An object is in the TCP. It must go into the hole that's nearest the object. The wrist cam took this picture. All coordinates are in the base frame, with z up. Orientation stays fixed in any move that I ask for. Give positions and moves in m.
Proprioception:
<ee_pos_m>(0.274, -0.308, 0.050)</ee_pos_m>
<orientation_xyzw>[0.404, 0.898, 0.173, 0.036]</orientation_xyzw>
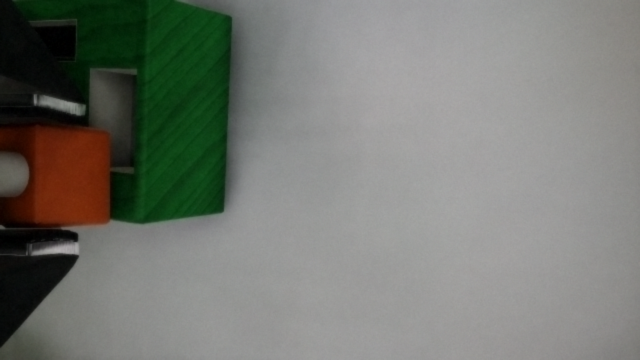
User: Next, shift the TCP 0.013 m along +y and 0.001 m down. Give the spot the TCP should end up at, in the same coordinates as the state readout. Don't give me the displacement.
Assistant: (0.274, -0.295, 0.049)
